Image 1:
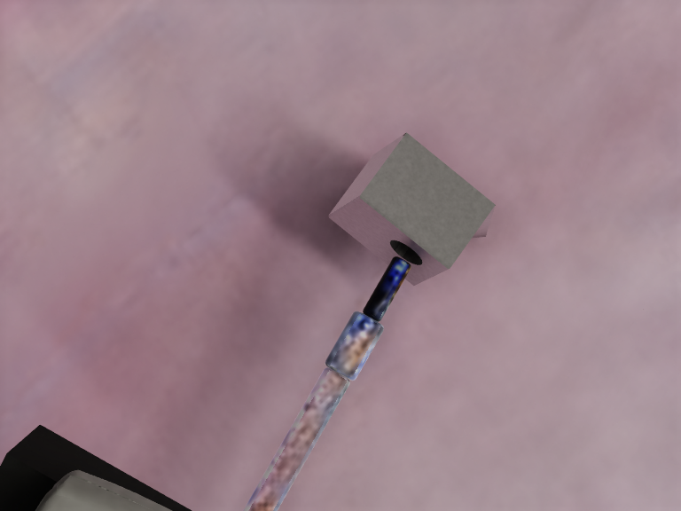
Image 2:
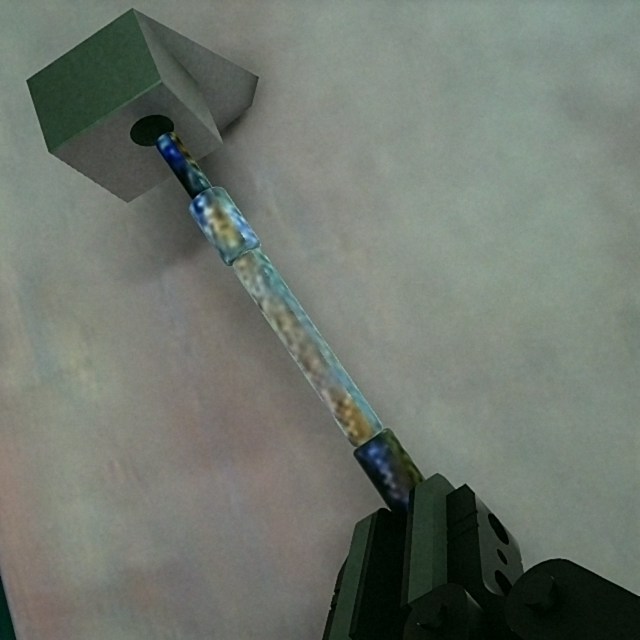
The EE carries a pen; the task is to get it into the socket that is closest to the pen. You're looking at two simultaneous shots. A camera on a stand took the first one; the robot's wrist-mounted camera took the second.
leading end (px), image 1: [403, 260]
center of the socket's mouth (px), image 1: [406, 252]
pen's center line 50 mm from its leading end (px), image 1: [316, 412]
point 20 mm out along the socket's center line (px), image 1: [366, 307]
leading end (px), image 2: [164, 138]
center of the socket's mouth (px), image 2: [152, 131]
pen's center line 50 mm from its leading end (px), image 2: [274, 298]
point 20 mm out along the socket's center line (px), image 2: [177, 195]
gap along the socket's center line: 1 mm
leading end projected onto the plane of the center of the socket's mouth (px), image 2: [163, 134]
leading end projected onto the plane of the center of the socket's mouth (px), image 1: [405, 257]
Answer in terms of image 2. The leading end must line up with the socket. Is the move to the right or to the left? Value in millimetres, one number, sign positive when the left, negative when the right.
2
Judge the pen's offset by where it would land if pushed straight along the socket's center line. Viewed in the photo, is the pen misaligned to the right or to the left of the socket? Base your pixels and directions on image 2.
Right
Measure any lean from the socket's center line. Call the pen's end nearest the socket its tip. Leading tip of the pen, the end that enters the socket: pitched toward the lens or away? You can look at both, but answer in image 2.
Toward the lens
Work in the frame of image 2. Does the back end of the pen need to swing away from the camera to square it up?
No
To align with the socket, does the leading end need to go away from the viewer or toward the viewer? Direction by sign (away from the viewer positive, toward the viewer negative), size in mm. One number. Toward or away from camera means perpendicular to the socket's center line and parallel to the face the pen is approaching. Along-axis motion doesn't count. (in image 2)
-3
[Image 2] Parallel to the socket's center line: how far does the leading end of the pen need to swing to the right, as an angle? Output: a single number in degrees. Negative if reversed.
12
